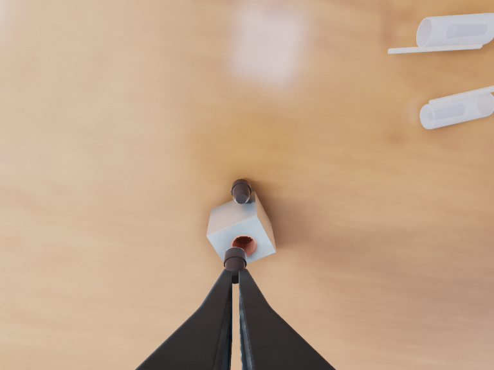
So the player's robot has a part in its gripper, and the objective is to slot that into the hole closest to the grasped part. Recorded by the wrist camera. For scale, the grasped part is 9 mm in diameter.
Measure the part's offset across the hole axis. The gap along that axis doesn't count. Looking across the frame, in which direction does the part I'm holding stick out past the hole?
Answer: To the left.

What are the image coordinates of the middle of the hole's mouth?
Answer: (243, 245)

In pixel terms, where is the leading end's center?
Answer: (235, 253)

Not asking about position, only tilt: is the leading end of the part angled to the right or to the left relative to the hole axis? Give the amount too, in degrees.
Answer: 1° left

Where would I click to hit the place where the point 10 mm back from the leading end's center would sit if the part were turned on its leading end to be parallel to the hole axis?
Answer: (234, 270)

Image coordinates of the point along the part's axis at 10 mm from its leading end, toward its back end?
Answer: (235, 273)

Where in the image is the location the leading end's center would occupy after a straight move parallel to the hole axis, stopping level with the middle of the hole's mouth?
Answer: (235, 247)

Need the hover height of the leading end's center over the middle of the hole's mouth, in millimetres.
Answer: 4

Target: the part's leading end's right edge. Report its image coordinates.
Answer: (246, 253)

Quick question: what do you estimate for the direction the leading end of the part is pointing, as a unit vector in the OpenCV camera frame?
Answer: [-0.03, -0.55, 0.84]

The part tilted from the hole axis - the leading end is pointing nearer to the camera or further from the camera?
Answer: Nearer

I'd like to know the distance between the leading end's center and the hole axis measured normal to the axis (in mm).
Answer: 4
